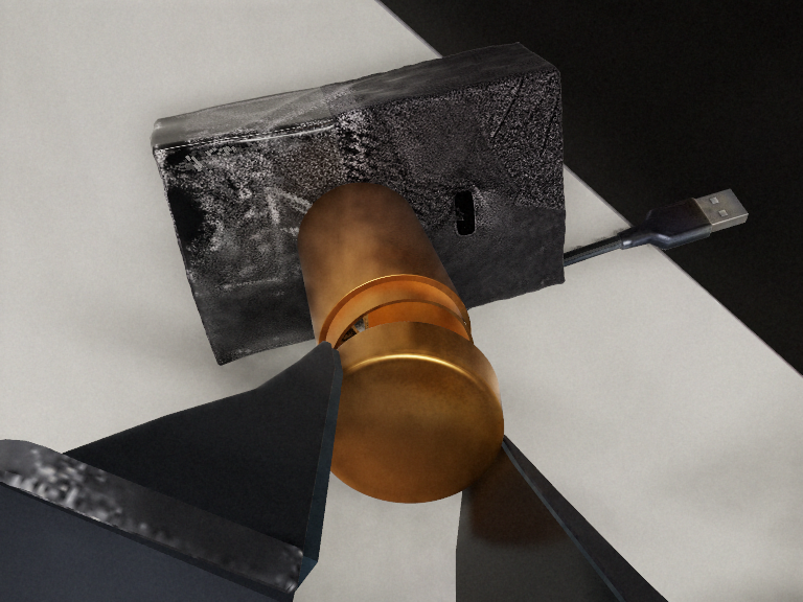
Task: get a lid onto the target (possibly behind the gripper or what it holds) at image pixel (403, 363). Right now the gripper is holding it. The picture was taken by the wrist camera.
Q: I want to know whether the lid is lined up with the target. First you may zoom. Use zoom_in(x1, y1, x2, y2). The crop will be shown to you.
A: zoom_in(180, 190, 560, 570)
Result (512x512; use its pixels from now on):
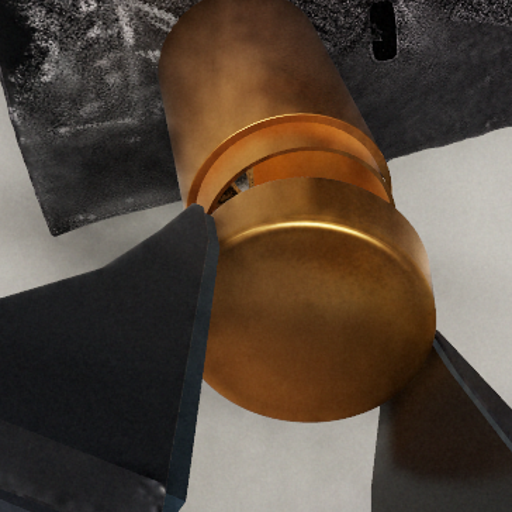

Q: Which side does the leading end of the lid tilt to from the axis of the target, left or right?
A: right

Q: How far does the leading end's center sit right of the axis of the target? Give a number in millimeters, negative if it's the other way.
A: -1.2

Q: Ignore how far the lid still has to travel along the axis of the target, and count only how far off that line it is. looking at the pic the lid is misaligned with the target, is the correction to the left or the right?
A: to the right

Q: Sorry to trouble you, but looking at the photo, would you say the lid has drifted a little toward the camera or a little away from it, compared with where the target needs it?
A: toward

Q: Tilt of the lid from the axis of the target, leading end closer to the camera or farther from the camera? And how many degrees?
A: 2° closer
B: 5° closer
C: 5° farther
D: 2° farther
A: C

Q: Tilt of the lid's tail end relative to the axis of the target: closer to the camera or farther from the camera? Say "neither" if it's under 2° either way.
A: closer

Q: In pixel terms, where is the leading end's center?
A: (308, 281)

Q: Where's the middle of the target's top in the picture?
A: (300, 233)

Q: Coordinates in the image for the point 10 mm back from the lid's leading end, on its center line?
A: (306, 328)

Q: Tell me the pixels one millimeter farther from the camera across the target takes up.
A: 5.3

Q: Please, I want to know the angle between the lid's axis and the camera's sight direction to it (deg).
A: 36°

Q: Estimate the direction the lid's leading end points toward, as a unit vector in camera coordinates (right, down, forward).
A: [0.03, -0.49, 0.87]

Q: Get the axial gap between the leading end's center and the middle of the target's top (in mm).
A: 17.2 mm

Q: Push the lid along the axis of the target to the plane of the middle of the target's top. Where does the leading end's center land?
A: (284, 212)

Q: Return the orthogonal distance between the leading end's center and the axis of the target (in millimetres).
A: 4.9 mm
